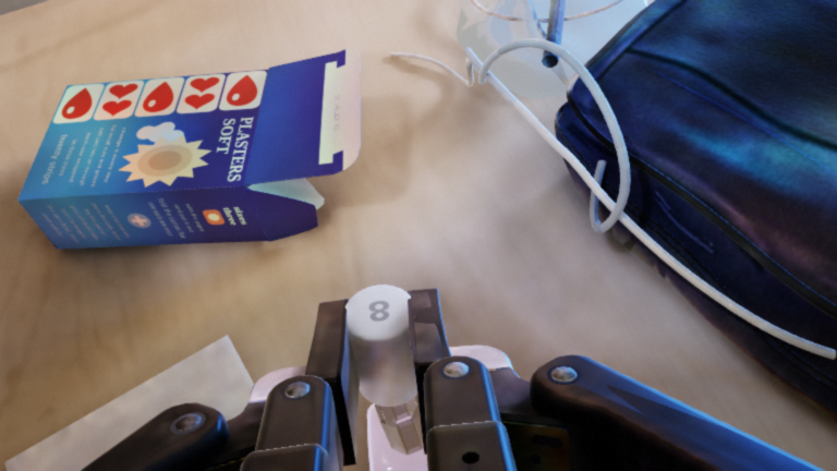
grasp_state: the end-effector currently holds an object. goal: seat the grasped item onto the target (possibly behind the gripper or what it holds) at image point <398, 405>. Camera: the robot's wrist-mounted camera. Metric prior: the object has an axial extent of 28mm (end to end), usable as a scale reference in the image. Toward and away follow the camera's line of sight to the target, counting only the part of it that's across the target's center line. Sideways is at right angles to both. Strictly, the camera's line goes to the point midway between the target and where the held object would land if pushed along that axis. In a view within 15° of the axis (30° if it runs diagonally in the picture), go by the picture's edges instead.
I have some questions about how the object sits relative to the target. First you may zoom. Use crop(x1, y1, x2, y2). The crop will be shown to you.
crop(300, 261, 510, 471)
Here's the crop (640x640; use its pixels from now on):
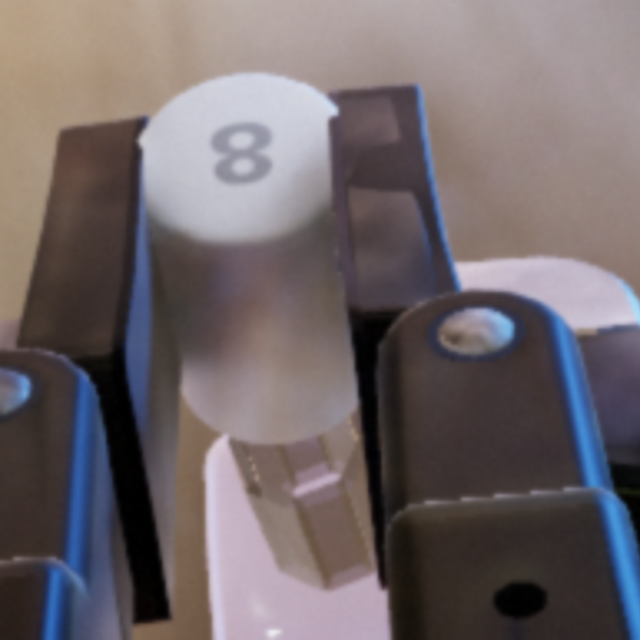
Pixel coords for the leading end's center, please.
(278, 355)
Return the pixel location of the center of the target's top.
(299, 439)
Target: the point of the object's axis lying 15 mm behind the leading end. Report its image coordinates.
(259, 250)
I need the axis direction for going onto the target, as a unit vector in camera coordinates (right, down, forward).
[0.11, 0.56, 0.82]
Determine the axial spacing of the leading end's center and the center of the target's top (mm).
15.8
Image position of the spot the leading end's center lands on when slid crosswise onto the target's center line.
(275, 373)
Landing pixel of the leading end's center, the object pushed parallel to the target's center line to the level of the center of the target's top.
(302, 421)
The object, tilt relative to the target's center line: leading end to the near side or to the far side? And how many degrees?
10 deg to the near side
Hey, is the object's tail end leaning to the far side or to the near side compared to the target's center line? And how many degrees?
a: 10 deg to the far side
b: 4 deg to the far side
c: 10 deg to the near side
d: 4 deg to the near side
a
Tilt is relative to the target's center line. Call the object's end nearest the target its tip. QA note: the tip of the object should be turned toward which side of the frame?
Right
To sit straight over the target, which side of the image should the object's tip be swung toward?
Right
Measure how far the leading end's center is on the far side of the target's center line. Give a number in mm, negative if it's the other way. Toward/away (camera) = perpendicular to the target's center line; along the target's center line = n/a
1.5
